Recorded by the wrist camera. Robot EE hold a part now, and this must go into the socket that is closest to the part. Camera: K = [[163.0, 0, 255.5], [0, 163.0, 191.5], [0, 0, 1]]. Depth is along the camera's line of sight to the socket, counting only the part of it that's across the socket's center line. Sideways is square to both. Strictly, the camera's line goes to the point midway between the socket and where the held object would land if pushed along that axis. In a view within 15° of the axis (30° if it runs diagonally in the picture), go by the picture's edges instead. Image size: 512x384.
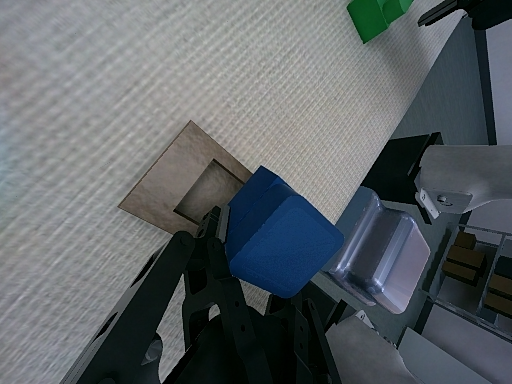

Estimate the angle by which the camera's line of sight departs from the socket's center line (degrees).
17
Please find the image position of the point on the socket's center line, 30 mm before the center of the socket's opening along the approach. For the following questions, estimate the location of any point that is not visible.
(228, 207)
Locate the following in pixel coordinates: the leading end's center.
(262, 211)
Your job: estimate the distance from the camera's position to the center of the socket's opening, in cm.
17.5 cm
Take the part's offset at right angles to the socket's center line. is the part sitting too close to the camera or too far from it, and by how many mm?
too far from the camera, 29 mm
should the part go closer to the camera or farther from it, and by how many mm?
closer to the camera, 29 mm
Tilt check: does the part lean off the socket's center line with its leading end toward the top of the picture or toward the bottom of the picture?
Up
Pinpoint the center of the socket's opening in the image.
(220, 201)
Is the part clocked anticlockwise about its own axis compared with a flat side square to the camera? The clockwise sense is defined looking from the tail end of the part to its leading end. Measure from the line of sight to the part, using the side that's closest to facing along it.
Yes
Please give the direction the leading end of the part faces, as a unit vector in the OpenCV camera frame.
[-0.28, -0.33, 0.90]
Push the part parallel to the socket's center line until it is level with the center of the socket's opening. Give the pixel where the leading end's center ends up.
(247, 204)
